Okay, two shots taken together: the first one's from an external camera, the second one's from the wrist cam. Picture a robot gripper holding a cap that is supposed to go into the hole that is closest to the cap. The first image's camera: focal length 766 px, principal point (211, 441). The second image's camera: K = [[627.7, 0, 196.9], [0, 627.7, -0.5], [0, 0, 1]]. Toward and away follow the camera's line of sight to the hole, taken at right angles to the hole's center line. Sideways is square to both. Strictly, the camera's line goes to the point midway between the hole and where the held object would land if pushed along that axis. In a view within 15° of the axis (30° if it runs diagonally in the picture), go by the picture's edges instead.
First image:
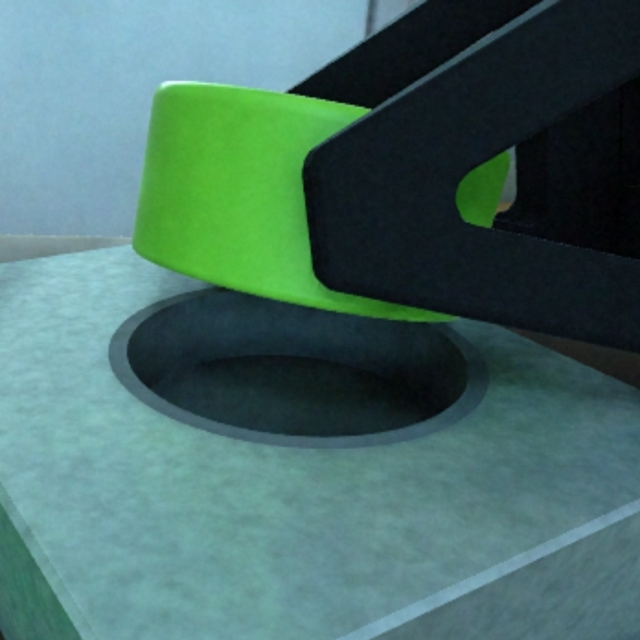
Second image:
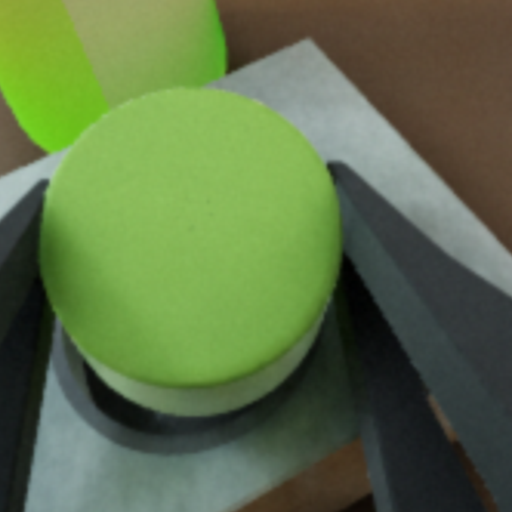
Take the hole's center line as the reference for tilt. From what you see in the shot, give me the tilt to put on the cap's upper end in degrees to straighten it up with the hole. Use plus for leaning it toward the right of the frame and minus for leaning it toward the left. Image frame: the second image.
-5°
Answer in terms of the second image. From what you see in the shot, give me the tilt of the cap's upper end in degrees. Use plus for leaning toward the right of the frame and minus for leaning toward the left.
5°
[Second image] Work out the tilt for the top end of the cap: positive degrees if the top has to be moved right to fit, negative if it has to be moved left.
-5°
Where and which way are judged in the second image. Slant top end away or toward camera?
away
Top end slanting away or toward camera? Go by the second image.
toward
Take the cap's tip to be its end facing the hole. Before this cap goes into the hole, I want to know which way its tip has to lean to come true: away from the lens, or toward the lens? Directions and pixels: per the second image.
Toward the lens
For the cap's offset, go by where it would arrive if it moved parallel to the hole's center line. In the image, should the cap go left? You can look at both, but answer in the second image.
Yes
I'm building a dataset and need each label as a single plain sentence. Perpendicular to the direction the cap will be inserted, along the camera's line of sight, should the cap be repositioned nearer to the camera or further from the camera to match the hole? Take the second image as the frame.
It should be repositioned further from the camera.
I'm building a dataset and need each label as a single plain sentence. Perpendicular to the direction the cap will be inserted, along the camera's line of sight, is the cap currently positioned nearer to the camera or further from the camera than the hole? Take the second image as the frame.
It is positioned nearer to the camera.
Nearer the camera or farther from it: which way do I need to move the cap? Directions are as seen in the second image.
Farther from it.
